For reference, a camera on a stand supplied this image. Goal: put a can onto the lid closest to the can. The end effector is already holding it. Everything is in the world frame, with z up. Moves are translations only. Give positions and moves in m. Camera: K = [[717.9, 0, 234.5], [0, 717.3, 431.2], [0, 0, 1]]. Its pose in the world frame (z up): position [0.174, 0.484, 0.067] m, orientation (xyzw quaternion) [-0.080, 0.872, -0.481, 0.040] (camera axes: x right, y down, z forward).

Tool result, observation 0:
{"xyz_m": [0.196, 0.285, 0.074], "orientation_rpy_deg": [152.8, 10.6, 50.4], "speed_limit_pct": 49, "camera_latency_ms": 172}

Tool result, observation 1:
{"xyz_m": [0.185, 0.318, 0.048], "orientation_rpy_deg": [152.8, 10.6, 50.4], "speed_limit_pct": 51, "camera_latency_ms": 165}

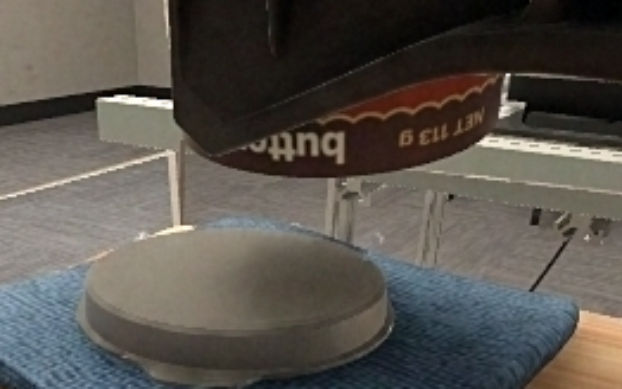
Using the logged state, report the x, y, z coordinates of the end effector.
[0.185, 0.318, 0.048]
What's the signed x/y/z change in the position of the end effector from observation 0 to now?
[-0.011, 0.033, -0.026]
